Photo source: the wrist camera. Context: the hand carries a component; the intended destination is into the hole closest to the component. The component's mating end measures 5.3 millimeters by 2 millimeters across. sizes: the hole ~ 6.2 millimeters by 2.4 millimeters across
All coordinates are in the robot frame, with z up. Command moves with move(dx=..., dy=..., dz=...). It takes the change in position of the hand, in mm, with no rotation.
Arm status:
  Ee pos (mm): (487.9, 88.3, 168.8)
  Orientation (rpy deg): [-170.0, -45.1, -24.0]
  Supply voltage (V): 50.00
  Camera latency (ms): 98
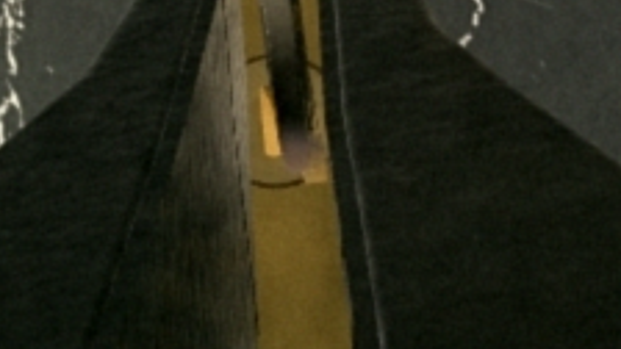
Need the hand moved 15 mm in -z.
move(dx=0.0, dy=0.0, dz=-15.0)
